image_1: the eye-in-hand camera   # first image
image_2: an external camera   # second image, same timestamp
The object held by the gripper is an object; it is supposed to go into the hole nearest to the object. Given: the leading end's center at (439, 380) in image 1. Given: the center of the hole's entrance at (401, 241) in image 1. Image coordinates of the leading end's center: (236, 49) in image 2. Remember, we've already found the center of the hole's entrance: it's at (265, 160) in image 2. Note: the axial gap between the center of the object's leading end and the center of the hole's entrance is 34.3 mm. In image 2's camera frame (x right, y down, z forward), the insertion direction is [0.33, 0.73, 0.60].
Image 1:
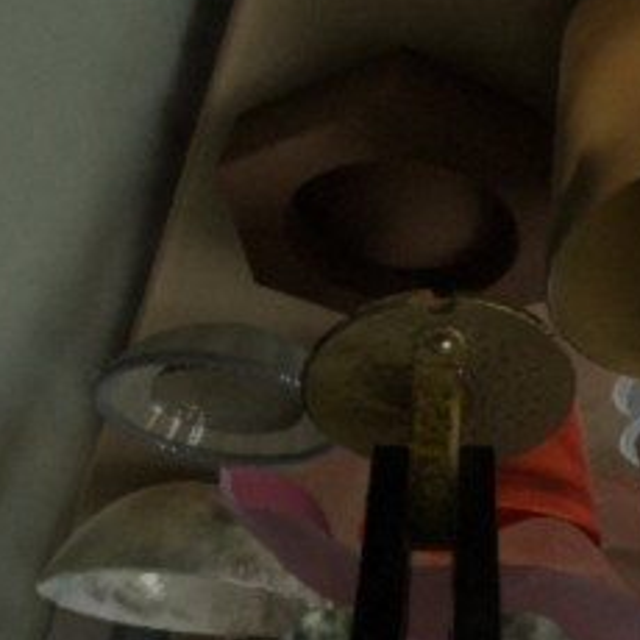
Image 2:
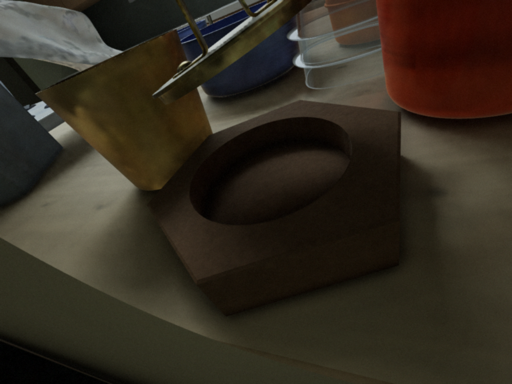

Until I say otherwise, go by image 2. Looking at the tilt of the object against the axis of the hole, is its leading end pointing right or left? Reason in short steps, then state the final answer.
Leading end at (236, 49)
10 mm back along its center line: (217, 15)
If it were straight, that would be at (223, 11)
The difference has a component of 7.1 px left
At about 3.48 px/mm, that's 7.1 / 3.48 = 2.0 mm
Its rear end leans asin(2.0 / 10) = 12° that way, so its leading end points right
So: right
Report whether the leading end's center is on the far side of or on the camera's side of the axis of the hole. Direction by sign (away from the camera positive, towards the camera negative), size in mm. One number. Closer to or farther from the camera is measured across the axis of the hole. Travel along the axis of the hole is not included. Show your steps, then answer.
Image 2: leading end at (236, 49), hole at (265, 160)
Image 1: leading end at (439, 380), hole at (401, 241)
Let g be the gap along the axis, d the offset away from image 2's camera, and s the offset to the right in image 2
s ≈ 3.7 mm
In image 2 it looks 35.3 mm out along the axis: 0.86 g + 0.52 d - 0.01 s = 35.3
In image 1 it looks 12.0 mm across the axis (right is positive): 0.99 d + 0.12 s = 12.0
Solving: g = 34.0 mm, d = 11.7 mm
So: 11.7
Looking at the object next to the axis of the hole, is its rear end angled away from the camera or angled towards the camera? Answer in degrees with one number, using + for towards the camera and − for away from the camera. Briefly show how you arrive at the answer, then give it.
If it were straight, the object would be seen about 82° from end-on
It's seen about 86° from end-on
Its rear end leans 86 - 82 = 4° away from the camera, so its leading end points towards the camera
So: -4
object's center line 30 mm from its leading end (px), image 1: (442, 520)
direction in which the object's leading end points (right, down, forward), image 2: [0.52, 0.69, 0.50]
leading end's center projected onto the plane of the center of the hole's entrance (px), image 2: (269, 142)
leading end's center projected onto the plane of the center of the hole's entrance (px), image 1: (447, 251)
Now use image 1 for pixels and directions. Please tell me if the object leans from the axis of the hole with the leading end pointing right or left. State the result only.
left
